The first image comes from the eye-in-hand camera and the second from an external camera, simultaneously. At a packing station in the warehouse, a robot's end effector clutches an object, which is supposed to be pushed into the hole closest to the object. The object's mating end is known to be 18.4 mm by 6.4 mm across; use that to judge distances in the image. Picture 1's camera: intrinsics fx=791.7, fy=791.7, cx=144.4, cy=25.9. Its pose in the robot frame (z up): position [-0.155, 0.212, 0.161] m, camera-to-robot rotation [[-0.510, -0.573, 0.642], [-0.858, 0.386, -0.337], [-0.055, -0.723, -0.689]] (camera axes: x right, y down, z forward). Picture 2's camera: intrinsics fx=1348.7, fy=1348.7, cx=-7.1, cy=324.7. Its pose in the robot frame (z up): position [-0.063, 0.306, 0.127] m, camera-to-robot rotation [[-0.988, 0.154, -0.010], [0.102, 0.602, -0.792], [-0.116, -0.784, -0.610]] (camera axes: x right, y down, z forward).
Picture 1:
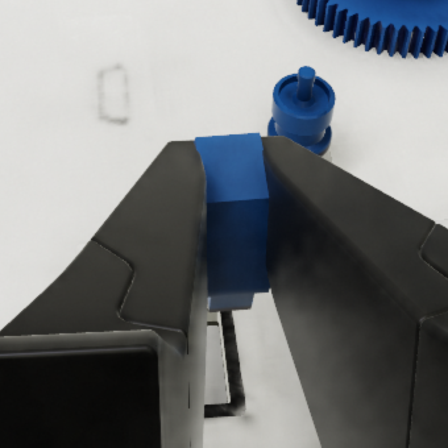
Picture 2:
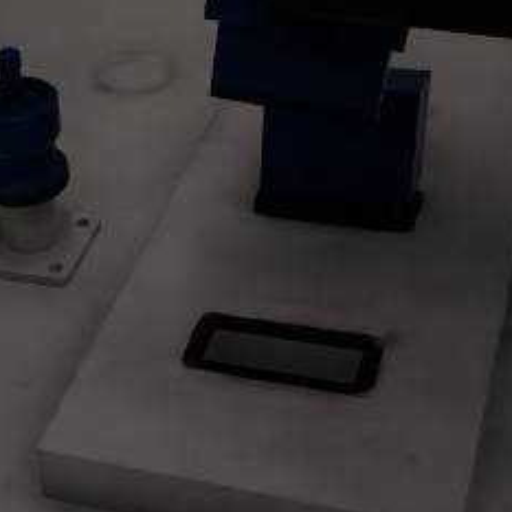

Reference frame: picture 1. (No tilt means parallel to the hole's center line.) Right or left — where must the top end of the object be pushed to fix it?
It must be pushed to the left.

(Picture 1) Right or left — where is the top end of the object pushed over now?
It is pushed over to the right.

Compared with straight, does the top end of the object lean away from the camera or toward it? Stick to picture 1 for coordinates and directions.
toward

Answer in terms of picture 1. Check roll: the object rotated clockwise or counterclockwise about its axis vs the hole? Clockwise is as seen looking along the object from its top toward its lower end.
Counterclockwise

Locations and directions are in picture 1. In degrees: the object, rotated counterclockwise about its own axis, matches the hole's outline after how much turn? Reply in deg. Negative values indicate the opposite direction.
-1.6

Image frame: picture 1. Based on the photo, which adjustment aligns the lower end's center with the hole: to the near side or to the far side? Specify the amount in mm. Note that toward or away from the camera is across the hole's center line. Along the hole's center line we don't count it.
0 mm

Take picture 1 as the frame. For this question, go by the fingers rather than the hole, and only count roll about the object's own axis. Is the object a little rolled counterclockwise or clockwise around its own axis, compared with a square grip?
Counterclockwise

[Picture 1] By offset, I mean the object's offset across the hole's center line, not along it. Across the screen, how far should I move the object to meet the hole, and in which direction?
3 mm to the left
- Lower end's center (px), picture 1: x=221, y=252
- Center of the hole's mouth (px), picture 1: x=204, y=350
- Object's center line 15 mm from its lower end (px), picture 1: x=227, y=207
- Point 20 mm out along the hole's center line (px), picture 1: x=204, y=298
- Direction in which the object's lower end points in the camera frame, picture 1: [0.02, 0.64, 0.77]
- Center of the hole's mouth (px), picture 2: x=282, y=353
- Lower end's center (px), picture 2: x=295, y=97
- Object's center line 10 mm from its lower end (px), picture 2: x=309, y=16
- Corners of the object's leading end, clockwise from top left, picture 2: x=222, y=70, x=382, y=99, x=374, y=126, x=209, y=96
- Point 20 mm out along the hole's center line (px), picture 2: x=284, y=222
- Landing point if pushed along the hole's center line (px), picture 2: x=289, y=340
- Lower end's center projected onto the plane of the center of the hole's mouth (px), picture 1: x=219, y=351
